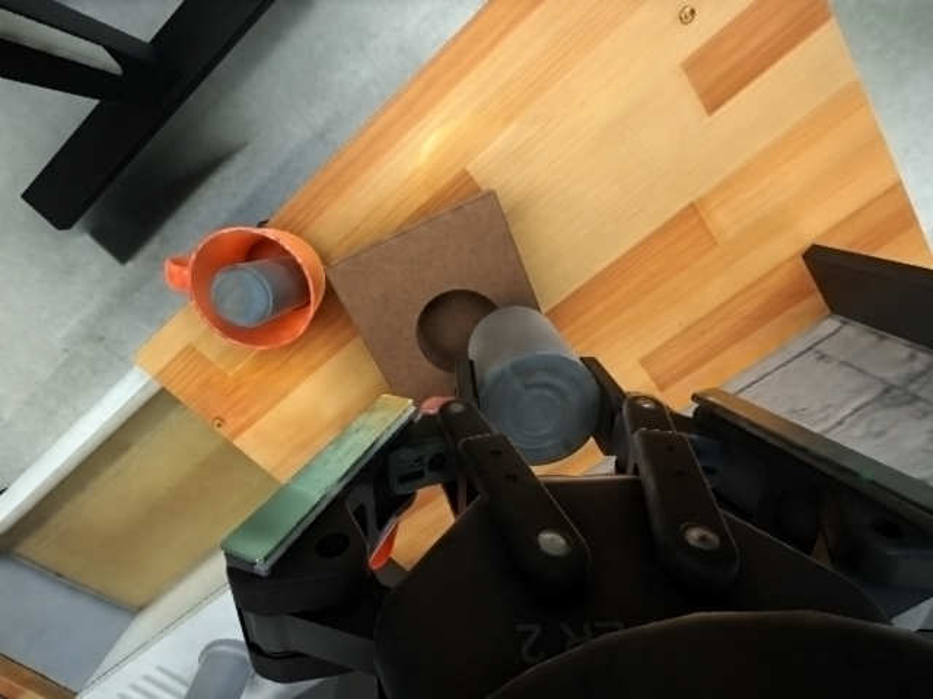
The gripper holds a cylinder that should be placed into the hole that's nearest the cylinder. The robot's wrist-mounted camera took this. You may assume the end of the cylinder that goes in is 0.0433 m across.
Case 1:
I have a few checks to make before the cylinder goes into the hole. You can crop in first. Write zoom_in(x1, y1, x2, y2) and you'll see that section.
zoom_in(360, 180, 640, 460)
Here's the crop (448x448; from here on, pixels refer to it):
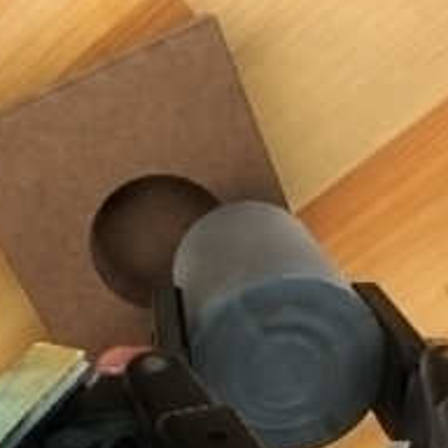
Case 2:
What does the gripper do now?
Move the cylinder 24 mm to the left and 9 mm toward the viewer. Then push it straight in.
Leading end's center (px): (245, 271)
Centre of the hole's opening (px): (161, 244)
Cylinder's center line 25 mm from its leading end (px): (258, 304)
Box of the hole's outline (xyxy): [89, 174, 232, 309]
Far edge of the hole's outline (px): (174, 309)
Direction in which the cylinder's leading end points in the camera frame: [-0.04, -0.35, 0.94]
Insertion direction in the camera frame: [-0.02, -0.37, 0.93]
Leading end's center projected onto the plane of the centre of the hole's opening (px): (240, 256)
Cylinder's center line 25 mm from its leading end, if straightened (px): (257, 306)
